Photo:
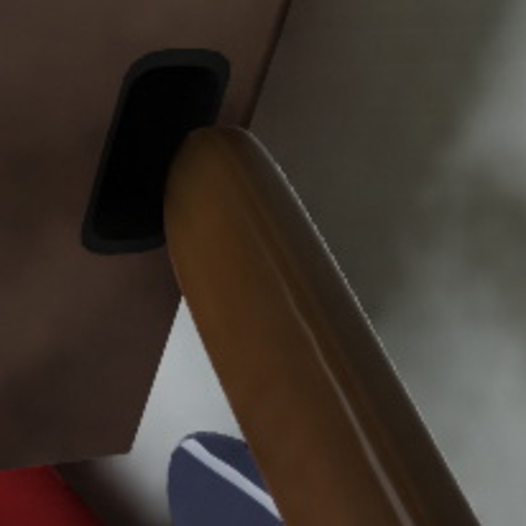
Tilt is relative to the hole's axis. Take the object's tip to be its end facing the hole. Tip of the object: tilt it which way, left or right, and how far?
2° to the left
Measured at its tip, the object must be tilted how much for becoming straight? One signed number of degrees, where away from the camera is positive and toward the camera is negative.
+3°
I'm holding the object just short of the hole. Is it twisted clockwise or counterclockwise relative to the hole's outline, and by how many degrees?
Counterclockwise, 2 degrees.
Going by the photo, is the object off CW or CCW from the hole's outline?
It's off 2° CCW.
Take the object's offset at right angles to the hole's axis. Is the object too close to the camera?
No.
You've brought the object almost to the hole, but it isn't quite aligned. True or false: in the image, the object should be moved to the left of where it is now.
True
